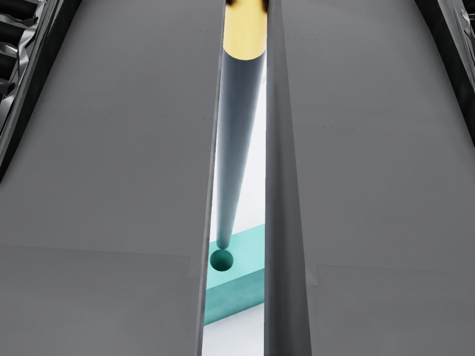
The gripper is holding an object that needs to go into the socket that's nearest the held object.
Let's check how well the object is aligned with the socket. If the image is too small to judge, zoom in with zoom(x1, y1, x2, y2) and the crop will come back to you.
zoom(160, 200, 260, 300)
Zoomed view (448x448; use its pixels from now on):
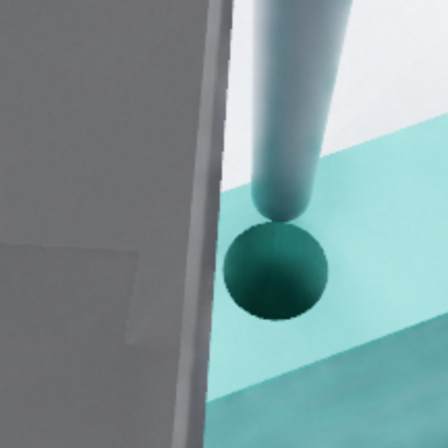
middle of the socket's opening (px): (275, 270)
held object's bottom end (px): (280, 201)
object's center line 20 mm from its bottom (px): (290, 113)
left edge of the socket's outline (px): (222, 264)
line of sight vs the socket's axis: 22°
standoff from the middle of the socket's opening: 3.0 mm
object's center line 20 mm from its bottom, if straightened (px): (293, 85)
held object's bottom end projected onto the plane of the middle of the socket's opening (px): (278, 217)
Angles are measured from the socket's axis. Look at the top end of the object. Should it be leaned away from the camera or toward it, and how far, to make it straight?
Away from the camera, 6 degrees
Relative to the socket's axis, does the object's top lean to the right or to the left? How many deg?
0°
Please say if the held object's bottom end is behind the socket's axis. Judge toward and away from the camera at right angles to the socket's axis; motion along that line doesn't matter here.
yes
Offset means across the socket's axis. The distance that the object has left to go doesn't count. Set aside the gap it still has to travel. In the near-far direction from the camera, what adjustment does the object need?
Move it nearer the camera.
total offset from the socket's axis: 4.4 mm
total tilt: 6°
